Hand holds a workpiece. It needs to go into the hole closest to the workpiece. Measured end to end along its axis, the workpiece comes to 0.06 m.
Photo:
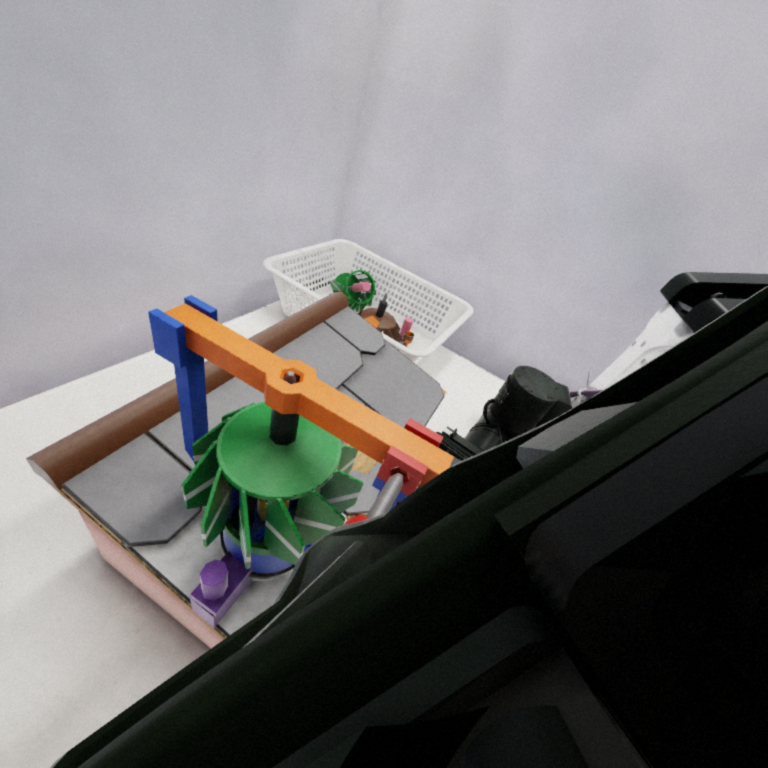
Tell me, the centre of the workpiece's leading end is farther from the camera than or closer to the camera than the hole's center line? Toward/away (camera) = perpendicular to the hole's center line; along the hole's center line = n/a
closer
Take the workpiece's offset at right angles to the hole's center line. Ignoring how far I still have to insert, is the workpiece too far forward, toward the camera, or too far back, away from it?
It's too far forward.
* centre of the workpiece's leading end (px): (399, 476)
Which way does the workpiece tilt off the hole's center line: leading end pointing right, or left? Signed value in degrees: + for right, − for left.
-0.2
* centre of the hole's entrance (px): (399, 475)
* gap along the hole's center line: 7.9 mm
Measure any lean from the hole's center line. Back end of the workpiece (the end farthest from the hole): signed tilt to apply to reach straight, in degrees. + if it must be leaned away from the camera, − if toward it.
11.3°
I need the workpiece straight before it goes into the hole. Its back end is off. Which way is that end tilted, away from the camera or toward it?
Toward the camera.
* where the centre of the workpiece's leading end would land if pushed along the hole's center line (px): (406, 463)
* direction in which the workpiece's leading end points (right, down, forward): [0.36, -0.36, 0.86]
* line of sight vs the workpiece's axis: 40.5 degrees
